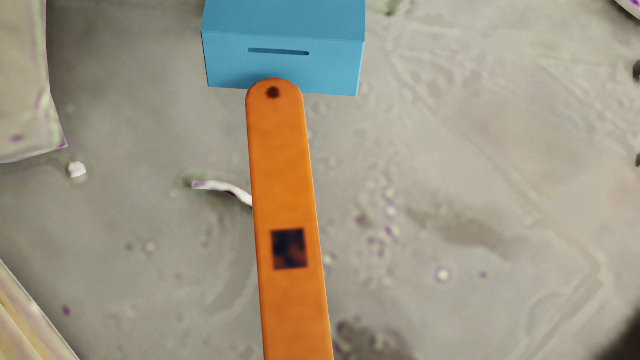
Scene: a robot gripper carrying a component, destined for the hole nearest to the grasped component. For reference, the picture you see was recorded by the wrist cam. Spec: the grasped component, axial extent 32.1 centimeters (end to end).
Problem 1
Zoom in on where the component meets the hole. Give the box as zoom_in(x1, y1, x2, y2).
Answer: zoom_in(150, 0, 430, 280)
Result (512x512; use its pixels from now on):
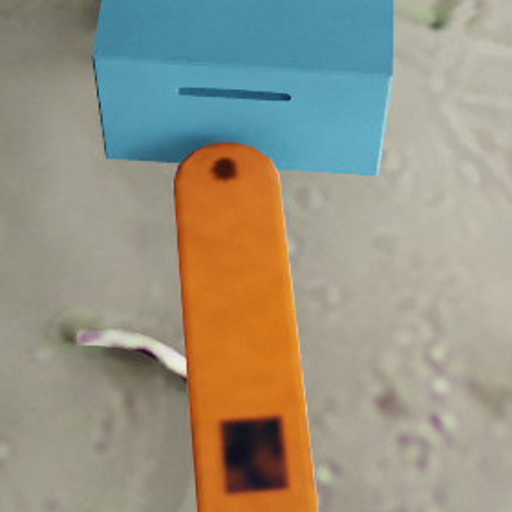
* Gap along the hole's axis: 1.4 mm
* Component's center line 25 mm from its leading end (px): (237, 298)
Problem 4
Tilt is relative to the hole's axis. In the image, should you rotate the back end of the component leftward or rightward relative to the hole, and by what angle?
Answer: Leftward, 9°
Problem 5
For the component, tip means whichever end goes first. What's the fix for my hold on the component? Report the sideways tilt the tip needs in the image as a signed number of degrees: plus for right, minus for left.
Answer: 9°
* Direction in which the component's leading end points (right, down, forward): [-0.11, -0.88, 0.46]
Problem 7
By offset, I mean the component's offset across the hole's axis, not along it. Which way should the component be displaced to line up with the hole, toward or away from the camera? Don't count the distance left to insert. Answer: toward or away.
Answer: toward
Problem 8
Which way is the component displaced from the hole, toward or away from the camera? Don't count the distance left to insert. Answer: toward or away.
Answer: away
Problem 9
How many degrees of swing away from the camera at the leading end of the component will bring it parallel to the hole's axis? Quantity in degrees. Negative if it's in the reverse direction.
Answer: 3
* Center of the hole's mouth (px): (233, 94)
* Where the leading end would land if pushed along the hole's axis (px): (223, 135)
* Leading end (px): (222, 143)
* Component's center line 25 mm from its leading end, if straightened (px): (207, 291)
